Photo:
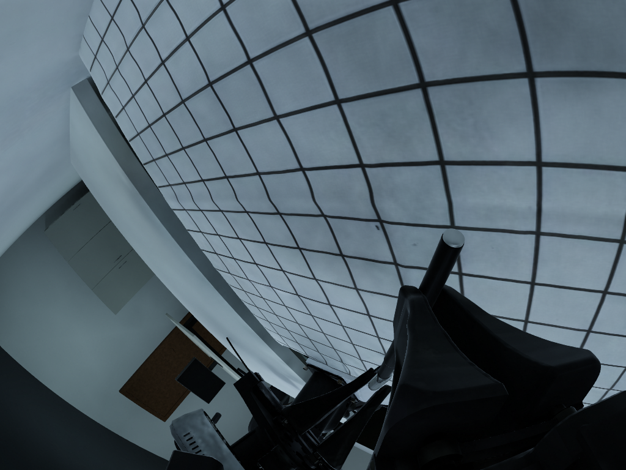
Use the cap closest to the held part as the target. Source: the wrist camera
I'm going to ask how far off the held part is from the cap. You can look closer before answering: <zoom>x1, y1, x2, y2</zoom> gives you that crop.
<zoom>330, 330, 430, 430</zoom>
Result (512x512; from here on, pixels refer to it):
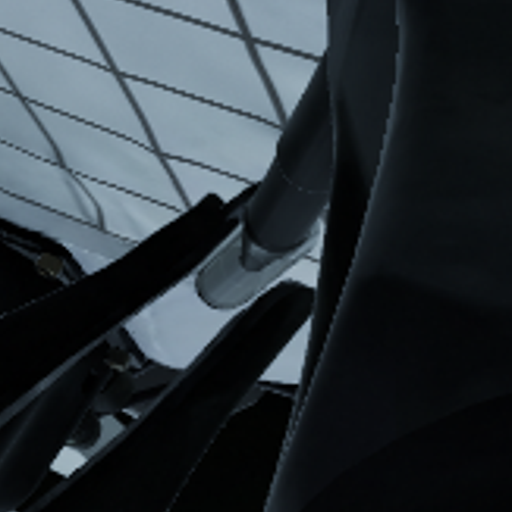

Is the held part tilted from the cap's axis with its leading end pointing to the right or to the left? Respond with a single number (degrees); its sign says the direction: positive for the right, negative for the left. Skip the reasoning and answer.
0

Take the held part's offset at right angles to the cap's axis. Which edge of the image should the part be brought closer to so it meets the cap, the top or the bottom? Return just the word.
top

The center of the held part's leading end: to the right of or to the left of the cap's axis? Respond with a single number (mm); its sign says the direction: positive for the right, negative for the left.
-6

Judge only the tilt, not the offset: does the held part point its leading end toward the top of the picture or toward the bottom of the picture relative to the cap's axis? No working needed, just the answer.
down
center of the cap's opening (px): (285, 226)
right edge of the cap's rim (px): (318, 224)
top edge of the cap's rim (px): (282, 194)
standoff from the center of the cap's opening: 4 mm
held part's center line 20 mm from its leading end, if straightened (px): (288, 228)
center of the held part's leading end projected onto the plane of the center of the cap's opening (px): (246, 267)
